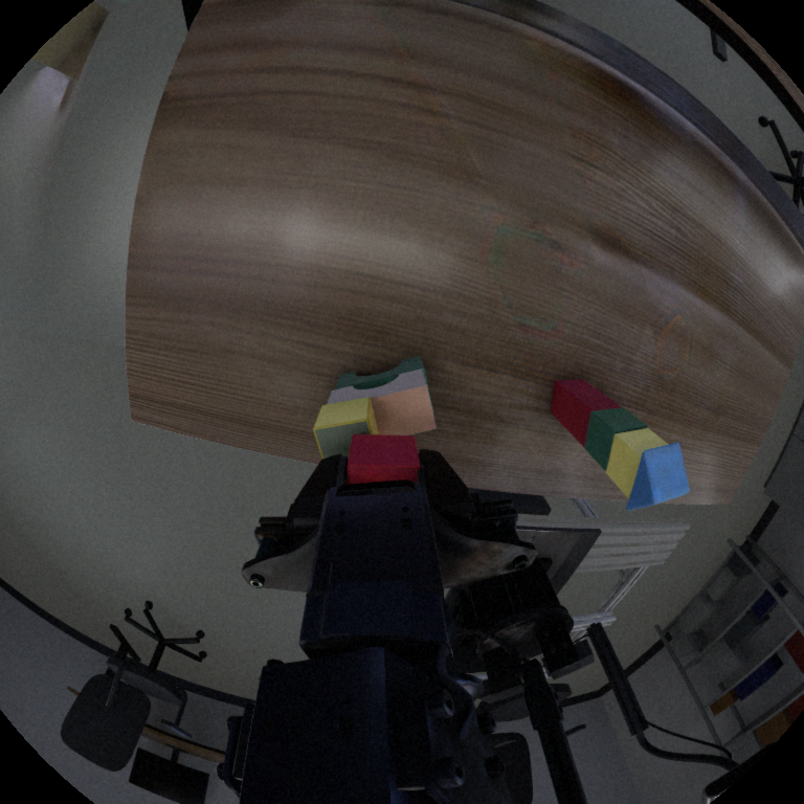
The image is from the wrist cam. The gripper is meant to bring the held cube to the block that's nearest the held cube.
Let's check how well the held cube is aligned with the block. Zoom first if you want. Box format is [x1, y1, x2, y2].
[250, 340, 450, 540]
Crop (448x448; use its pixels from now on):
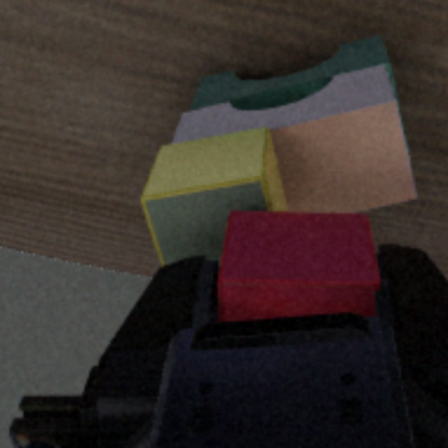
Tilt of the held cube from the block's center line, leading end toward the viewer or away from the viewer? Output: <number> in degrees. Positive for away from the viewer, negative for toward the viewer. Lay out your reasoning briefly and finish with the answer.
If it were straight, the held cube would be seen about 32° from end-on
It's seen about 31° from end-on
Its tail end leans 32 - 31 = 1° toward the viewer, so its leading end points away from the viewer
So: 1
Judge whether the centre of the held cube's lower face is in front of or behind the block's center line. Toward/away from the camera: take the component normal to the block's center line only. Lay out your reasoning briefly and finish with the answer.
Leading end at (297, 266), block at (216, 244)
Gap along the axis ≈ 5.2 mm
Pushed straight on, it lands at (297, 254)
Its miss has a component of 4.0 px away from the viewer
Scale that way ≈ 3.69 px/mm
Offset = 4.0 / 3.69 = 1.1 mm
So: Behind
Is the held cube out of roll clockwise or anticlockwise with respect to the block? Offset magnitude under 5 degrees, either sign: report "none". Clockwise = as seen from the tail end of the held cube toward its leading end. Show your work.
Across its leading end, its midline runs from (229, 264) to (364, 267)
Matched to the block, that would run from (231, 277) to (364, 255)
So it's rolled about 13° clockwise
So: Clockwise
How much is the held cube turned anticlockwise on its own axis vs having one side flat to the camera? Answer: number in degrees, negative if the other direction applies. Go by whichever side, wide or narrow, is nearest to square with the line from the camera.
-2
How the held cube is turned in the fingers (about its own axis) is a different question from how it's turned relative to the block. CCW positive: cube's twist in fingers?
-6°
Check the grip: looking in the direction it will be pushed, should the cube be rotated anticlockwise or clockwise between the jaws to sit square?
It should be rotated anticlockwise between the jaws.
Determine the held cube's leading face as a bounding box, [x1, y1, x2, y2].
[229, 208, 368, 319]
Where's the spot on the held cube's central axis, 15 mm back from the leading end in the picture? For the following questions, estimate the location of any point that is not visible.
(297, 303)
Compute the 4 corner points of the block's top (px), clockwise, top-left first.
(138, 197), (265, 175), (292, 286), (173, 305)
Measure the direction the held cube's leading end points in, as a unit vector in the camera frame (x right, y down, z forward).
[-0.05, -0.36, 0.93]
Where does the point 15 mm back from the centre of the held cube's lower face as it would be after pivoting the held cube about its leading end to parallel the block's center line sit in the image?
(297, 304)
